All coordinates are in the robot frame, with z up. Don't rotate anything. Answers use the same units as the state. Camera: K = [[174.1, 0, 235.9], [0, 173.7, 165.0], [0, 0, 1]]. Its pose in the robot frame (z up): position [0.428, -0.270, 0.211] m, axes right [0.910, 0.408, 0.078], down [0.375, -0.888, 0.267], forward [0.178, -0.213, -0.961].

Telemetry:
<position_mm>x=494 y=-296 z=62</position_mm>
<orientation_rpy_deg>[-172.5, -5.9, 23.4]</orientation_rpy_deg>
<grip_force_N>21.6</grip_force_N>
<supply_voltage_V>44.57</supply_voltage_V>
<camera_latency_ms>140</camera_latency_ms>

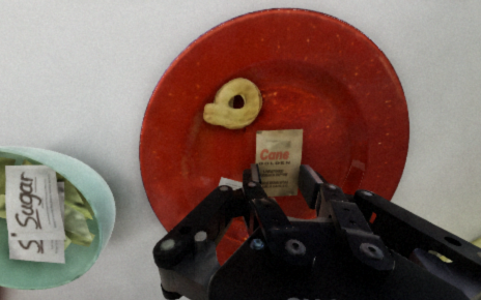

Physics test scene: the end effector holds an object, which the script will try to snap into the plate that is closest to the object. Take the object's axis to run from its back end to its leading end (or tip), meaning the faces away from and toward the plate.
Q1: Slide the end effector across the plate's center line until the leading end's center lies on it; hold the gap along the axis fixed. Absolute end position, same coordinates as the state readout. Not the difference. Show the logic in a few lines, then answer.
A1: Now at x=494 y=-296 z=62
Move by x=8 y=-6 z=0
x: 494 + 8 = 502
y: -296 - 6 = -302
z: 62 + 0 = 62
Answer: x=502 y=-302 z=62

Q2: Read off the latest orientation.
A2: [-172.5, -5.9, 23.4]
